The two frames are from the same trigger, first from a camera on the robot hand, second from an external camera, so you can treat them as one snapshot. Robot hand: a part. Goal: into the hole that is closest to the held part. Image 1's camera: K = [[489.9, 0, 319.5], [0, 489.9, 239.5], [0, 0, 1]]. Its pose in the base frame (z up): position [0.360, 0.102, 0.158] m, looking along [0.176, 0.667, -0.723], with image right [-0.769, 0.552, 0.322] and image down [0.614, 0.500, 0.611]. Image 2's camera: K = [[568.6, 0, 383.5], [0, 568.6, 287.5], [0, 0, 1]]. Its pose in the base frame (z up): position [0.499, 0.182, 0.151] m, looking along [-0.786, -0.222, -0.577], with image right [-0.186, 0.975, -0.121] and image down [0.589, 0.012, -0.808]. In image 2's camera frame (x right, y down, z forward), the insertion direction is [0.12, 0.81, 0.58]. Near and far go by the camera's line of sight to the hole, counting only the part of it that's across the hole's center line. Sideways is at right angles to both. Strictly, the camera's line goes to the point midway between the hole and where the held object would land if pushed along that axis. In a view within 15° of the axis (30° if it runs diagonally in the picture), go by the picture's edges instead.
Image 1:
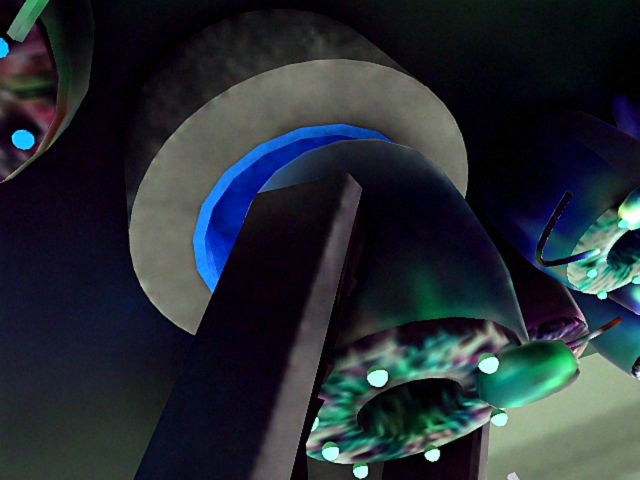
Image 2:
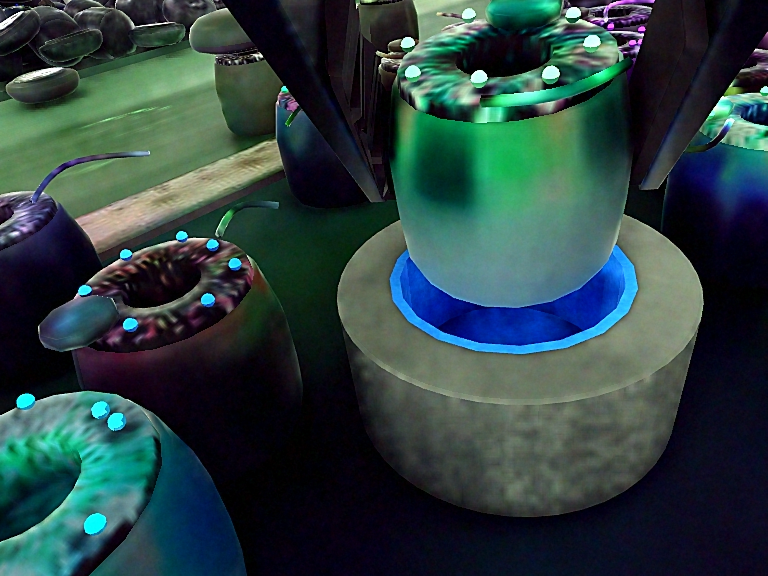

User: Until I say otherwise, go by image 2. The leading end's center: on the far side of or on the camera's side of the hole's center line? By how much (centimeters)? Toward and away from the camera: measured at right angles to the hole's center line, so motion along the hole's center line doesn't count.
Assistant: Far side, 0.78 cm
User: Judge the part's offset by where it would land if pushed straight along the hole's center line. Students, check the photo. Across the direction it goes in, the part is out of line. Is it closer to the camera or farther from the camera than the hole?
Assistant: Farther
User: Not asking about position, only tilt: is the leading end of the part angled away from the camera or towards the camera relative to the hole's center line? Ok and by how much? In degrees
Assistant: Away, 8.4°
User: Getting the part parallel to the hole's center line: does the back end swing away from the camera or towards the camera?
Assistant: Away
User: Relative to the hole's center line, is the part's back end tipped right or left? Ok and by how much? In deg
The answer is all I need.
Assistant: Left, 1.2°
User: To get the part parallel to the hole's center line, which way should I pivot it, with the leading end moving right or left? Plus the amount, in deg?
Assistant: Left, 1.2°
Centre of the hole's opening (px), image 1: [314, 234]
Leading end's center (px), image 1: [346, 225]
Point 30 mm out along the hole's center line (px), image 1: [361, 324]
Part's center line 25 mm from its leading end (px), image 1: [375, 308]
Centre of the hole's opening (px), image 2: [508, 272]
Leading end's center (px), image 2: [507, 239]
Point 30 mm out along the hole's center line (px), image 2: [508, 157]
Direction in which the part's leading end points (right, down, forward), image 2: [0.17, 0.71, 0.68]
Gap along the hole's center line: 0.47 cm
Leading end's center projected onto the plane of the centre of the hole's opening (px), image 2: [507, 255]
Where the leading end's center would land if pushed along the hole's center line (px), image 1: [339, 214]
